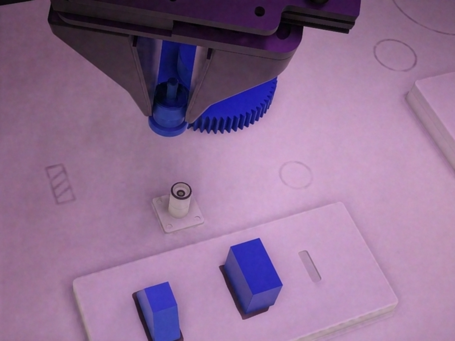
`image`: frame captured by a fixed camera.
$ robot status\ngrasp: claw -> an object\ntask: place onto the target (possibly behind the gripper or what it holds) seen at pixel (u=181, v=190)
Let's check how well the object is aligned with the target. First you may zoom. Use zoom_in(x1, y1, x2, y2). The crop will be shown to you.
zoom_in(90, 50, 260, 220)
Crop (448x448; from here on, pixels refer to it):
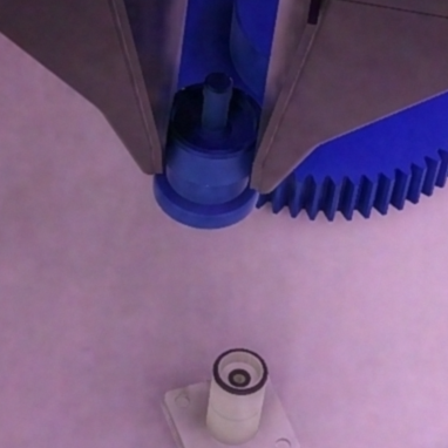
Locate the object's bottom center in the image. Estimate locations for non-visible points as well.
[205, 190]
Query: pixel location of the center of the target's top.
[240, 369]
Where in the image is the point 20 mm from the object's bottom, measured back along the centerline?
[217, 93]
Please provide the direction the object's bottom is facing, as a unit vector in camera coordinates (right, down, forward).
[-0.14, 0.58, 0.80]
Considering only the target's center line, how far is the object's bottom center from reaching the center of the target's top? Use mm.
33.4 mm
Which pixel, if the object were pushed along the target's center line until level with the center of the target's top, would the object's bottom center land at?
[189, 327]
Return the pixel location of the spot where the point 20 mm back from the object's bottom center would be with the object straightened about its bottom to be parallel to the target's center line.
[216, 93]
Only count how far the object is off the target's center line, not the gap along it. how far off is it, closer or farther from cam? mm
farther, 6.6 mm
